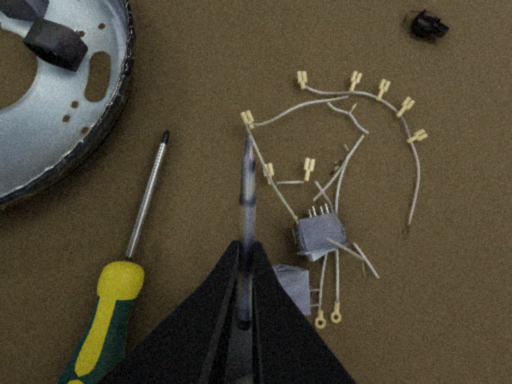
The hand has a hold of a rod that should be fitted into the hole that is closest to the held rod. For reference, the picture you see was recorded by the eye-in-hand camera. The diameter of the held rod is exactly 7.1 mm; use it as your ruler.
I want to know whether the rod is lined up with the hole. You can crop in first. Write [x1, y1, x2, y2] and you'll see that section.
[190, 260, 290, 360]
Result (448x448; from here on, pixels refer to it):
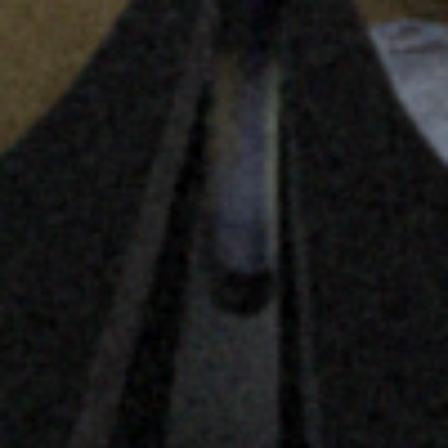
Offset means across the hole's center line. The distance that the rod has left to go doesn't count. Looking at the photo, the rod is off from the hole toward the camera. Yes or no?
No
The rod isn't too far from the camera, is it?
Yes, it is.
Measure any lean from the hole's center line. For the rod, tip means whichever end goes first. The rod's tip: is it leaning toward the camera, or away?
away
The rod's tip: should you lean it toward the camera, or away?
toward
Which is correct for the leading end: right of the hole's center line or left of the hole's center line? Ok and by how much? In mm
0 mm
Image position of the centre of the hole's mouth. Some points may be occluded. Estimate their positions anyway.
[240, 283]
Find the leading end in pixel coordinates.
[246, 250]
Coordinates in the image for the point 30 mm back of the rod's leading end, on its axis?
[250, 51]
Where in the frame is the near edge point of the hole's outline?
[234, 315]
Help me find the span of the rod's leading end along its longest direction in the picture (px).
61 px
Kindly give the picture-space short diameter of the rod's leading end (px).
53 px
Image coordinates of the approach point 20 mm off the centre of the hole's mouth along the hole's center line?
[262, 153]
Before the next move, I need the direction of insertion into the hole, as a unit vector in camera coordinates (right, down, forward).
[-0.14, 0.91, 0.39]
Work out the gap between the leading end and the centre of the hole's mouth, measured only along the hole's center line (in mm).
2 mm
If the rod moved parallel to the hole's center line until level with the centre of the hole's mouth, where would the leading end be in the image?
[244, 262]
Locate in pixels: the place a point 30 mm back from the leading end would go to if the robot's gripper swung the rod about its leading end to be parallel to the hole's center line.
[280, 49]
